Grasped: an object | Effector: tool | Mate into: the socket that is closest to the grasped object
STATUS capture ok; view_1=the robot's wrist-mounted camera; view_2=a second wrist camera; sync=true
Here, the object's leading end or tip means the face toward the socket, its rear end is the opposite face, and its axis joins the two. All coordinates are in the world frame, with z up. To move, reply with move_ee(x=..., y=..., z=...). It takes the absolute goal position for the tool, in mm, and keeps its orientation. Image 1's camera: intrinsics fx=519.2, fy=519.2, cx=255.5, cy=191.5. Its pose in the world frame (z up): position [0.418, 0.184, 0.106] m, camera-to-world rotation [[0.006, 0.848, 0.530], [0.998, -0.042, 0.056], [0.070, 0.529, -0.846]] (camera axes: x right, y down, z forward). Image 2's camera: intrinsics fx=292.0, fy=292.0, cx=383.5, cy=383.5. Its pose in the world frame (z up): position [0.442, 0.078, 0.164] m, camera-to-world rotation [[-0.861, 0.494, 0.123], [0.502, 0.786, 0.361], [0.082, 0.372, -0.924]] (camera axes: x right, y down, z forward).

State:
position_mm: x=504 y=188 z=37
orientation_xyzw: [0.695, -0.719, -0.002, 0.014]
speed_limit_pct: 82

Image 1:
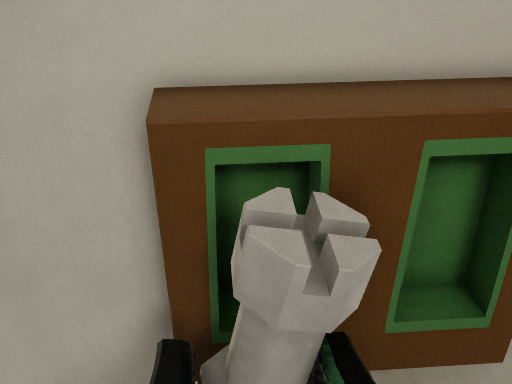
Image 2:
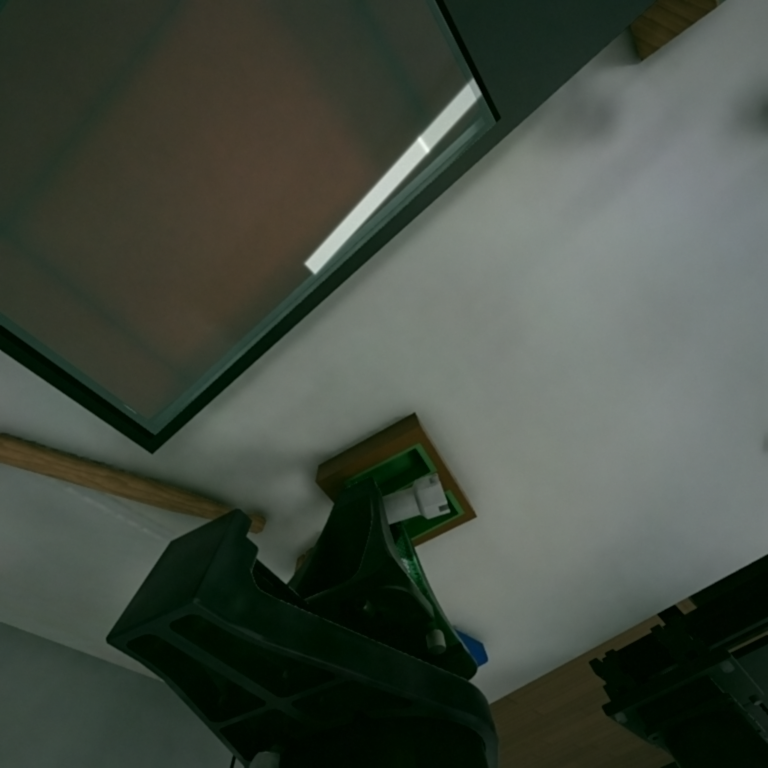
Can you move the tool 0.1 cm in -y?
move_ee(x=504, y=187, z=37)

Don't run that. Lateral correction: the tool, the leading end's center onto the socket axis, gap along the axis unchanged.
move_ee(x=509, y=189, z=37)

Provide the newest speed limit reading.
82%
